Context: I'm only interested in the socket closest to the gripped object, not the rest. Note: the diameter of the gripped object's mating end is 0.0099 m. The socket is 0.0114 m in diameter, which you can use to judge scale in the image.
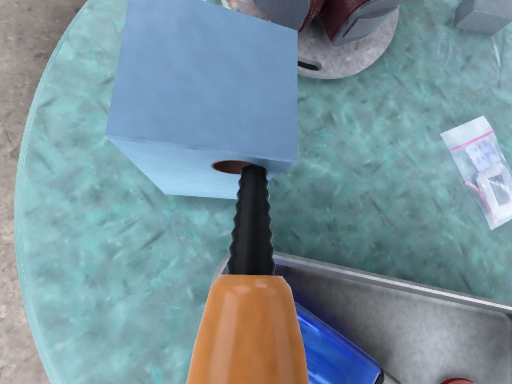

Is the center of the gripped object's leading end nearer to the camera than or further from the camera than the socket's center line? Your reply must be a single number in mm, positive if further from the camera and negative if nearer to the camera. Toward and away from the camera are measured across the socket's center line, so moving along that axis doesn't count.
-2.5
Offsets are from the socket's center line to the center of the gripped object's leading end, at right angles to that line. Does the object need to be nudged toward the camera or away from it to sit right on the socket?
Away from it
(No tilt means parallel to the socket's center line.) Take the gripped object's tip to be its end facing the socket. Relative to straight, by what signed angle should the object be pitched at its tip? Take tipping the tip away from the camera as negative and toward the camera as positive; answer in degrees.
+13°
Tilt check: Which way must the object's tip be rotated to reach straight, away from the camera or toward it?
The tip must be rotated 13° toward the camera.
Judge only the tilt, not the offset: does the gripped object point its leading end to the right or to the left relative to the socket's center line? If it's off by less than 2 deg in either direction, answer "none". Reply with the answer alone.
none
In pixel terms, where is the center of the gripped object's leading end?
[253, 170]
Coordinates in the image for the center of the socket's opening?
[236, 168]
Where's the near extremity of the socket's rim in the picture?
[235, 160]
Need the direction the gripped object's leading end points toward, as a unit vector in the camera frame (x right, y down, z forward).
[0.02, -0.92, 0.39]
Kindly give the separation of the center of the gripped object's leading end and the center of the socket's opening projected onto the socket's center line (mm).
1.1 mm
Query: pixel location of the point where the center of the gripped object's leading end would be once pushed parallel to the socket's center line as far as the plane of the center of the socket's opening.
[254, 166]
